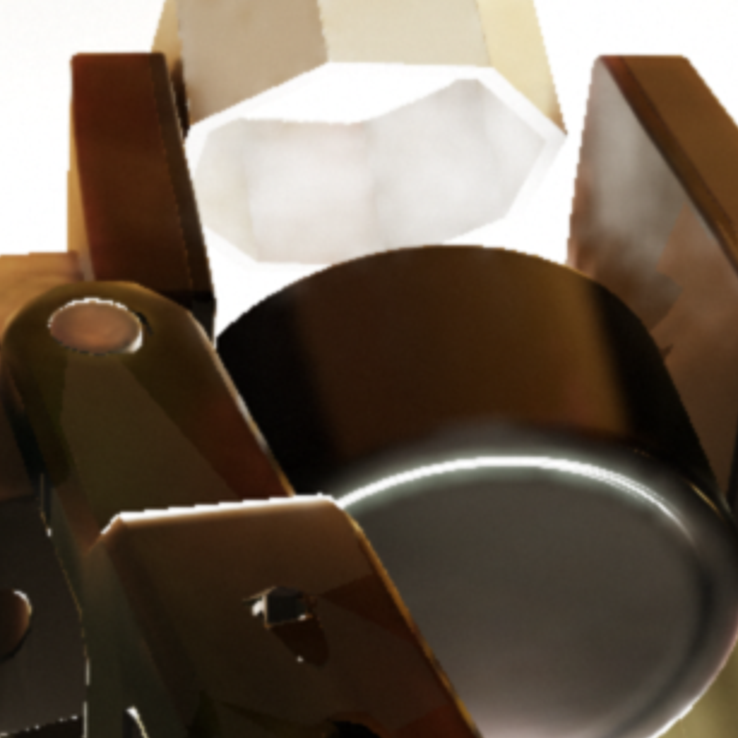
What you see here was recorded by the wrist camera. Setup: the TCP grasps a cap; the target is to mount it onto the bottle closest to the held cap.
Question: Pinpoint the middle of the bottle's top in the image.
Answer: x=363, y=175
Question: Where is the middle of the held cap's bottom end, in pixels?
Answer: x=412, y=434
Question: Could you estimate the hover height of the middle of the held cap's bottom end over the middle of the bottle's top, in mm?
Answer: 20.8
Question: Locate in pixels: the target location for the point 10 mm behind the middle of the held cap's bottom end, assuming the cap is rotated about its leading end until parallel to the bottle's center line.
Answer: x=437, y=576
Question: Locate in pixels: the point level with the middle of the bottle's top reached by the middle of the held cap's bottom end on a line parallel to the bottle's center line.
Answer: x=365, y=174
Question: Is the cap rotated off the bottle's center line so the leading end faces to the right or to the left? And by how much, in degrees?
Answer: 3 degrees left
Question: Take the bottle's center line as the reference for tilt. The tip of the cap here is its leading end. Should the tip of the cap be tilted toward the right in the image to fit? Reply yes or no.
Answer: yes
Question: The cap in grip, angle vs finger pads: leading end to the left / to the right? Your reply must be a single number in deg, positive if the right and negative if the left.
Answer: -1
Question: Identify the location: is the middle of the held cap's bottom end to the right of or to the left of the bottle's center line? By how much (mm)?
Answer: 0.2 mm right
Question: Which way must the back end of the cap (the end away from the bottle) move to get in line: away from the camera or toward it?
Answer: Away from the camera
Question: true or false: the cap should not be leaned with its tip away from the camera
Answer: true
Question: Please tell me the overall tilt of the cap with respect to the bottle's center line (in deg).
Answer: 18
